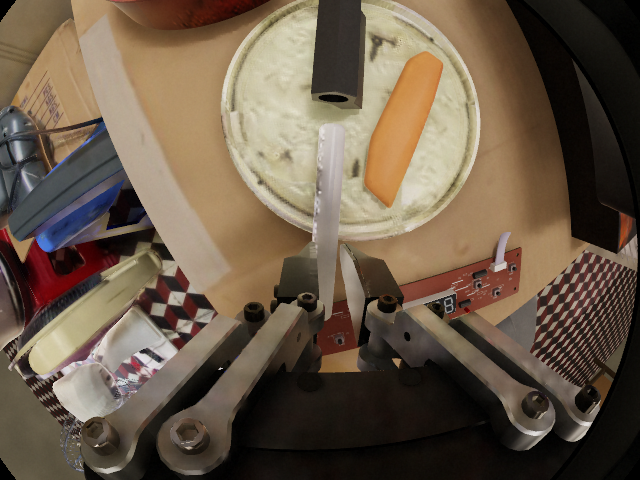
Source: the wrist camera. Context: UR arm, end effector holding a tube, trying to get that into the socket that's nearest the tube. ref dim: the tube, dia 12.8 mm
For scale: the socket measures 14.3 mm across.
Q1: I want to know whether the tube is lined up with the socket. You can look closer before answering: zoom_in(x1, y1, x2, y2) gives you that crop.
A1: zoom_in(270, 90, 420, 240)
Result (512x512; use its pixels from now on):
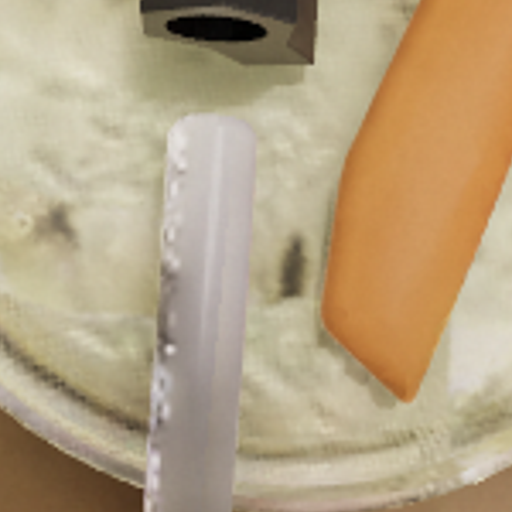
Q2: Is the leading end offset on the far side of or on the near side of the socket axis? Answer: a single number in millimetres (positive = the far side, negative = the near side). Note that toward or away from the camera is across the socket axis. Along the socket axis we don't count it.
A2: 6
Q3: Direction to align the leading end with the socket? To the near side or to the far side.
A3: Near side
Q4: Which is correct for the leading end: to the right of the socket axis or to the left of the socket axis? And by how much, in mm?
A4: Right, 1 mm
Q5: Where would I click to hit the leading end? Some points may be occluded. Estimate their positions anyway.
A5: (214, 122)
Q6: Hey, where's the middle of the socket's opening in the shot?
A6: (216, 29)
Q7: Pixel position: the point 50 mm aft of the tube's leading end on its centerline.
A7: (191, 464)
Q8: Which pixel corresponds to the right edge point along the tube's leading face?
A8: (257, 126)
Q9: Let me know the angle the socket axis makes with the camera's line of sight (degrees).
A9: 74°
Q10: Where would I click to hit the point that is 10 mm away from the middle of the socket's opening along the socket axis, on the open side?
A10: (211, 96)
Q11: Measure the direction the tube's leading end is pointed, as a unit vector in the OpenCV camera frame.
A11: [0.06, -0.98, -0.19]
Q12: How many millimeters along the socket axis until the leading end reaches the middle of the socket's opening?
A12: 13 mm
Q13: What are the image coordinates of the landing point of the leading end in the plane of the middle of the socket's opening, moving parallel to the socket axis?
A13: (219, 39)
